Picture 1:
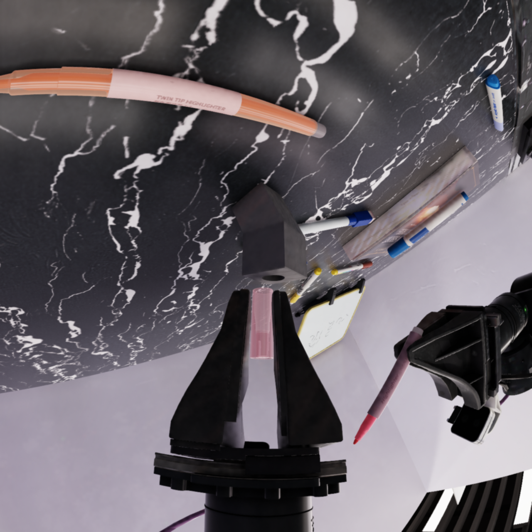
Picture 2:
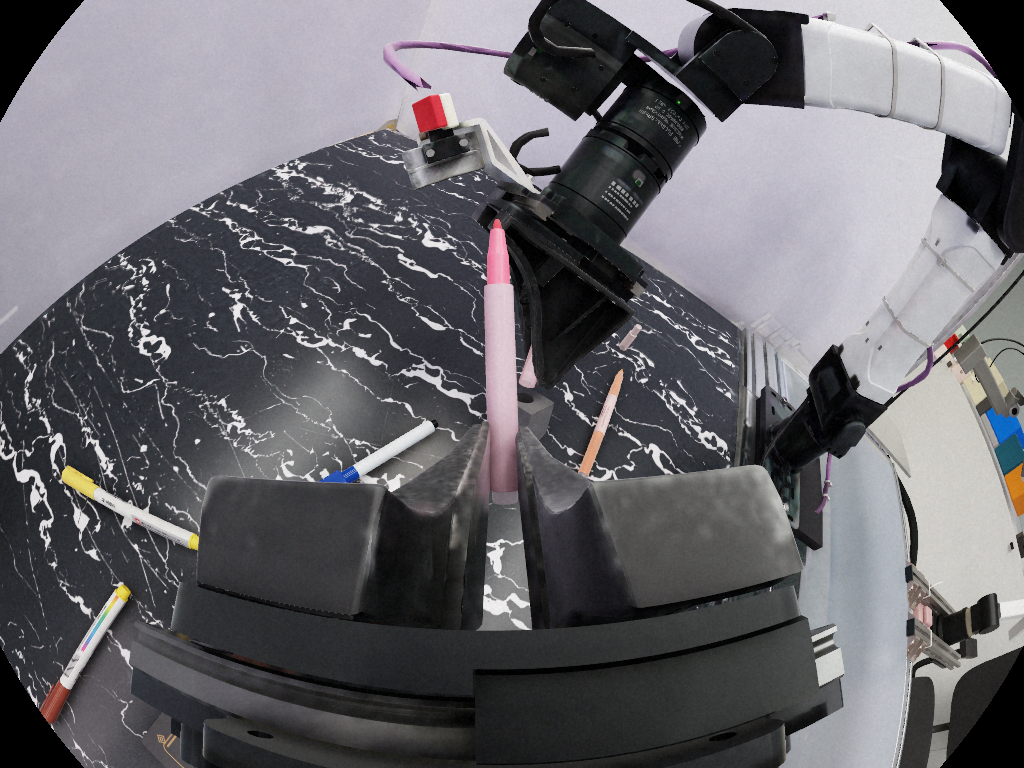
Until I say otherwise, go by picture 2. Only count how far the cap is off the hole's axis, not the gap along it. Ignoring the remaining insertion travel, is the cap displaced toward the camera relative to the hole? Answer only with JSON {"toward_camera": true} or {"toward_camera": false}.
{"toward_camera": false}

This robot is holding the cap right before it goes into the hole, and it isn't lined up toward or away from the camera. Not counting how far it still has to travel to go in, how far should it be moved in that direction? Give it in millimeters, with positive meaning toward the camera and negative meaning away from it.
+6.2 mm

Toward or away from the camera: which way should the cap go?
Toward the camera

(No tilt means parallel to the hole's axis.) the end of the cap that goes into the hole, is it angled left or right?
left

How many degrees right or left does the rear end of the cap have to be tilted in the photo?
6° left.

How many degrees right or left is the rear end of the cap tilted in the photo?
6° right.
